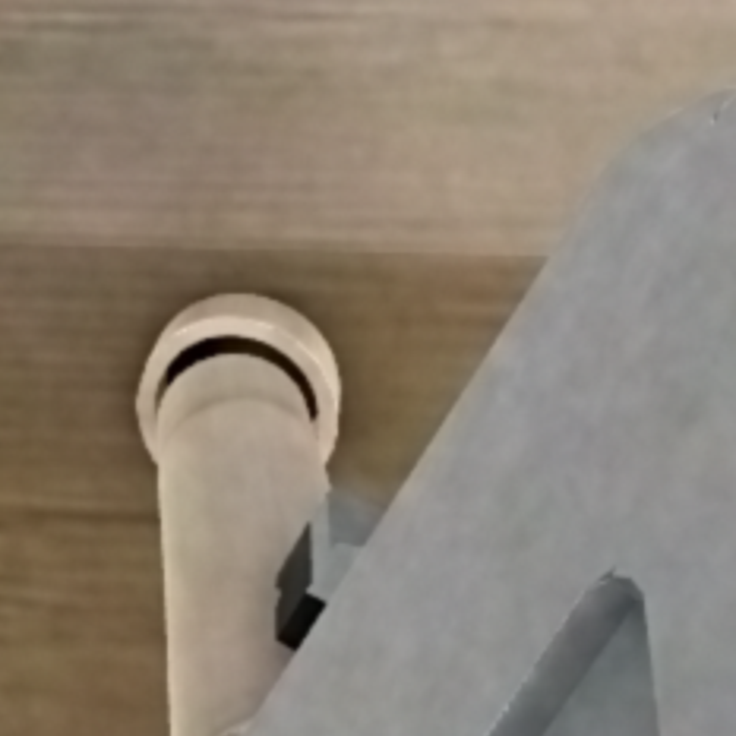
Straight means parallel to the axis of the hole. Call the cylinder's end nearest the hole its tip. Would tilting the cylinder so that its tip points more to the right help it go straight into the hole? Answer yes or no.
yes
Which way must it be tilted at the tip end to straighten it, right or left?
right
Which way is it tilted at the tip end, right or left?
left
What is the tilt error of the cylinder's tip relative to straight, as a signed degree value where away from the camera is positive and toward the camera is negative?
-2°
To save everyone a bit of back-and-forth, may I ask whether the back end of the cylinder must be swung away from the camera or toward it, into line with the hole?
Toward
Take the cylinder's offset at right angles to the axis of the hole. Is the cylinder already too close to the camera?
Yes
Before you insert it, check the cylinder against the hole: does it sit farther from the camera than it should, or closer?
Closer
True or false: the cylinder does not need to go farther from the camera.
False
